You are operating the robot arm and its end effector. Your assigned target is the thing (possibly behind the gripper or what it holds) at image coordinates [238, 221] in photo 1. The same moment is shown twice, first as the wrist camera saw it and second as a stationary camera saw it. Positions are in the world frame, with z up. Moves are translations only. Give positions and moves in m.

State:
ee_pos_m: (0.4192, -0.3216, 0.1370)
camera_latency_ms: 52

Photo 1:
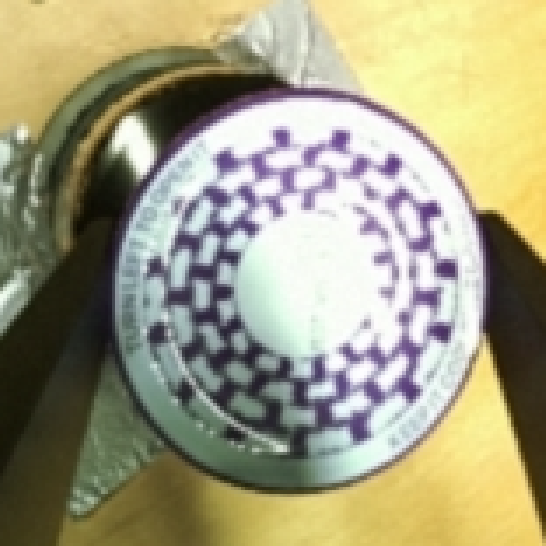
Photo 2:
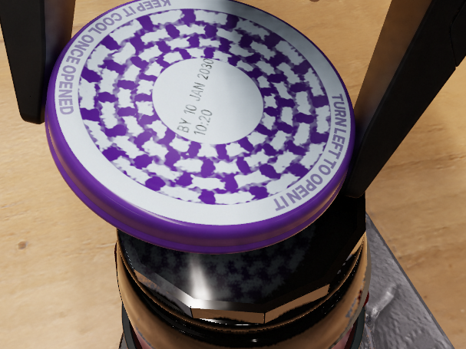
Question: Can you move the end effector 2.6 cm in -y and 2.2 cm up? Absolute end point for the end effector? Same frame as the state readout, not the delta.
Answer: (0.4192, -0.3476, 0.1590)
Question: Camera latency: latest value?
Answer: 52 ms
